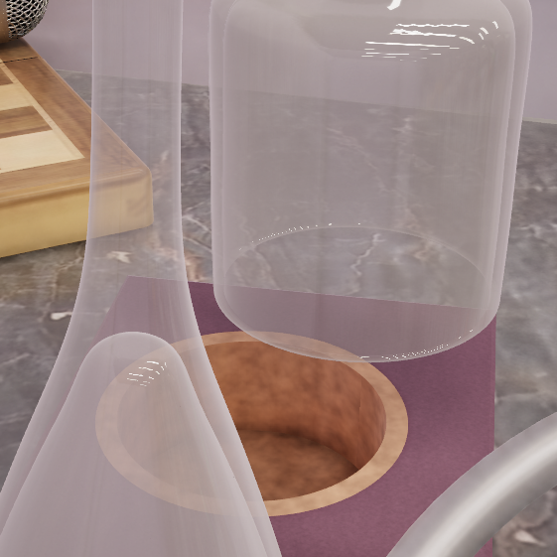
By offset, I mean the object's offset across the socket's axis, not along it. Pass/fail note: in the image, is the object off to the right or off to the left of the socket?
Off to the right
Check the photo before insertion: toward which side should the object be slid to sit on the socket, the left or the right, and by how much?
The left, 24.7 mm
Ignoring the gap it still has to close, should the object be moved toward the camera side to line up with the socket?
No
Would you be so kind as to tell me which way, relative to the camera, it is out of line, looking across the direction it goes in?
Toward the camera
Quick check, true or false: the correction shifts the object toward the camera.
False
